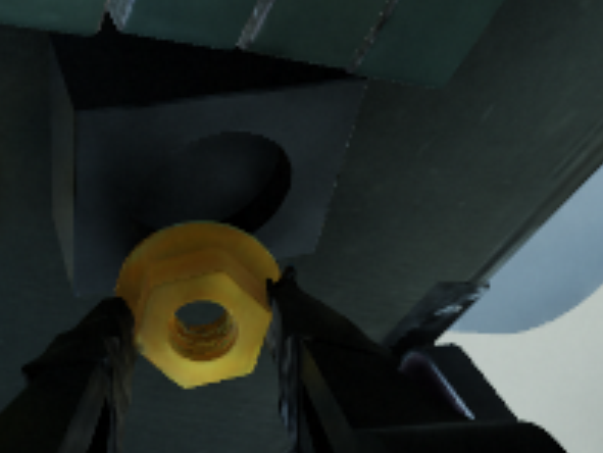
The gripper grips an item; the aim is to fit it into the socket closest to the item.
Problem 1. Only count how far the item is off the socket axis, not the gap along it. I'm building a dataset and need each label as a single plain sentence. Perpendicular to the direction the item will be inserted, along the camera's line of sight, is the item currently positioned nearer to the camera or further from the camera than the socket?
It is positioned further from the camera.
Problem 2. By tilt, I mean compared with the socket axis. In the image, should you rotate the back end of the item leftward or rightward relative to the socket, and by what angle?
Rightward, 8°
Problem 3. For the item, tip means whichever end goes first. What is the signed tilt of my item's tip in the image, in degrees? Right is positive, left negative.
8°
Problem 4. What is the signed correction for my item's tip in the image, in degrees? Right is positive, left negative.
-8°
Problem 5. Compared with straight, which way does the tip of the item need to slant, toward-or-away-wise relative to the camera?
Toward the camera
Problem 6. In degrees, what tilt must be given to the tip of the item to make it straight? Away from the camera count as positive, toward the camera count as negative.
-26°
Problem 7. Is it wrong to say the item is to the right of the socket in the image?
Yes
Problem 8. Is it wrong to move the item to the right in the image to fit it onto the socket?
No
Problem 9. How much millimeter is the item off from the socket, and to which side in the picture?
11 mm to the left
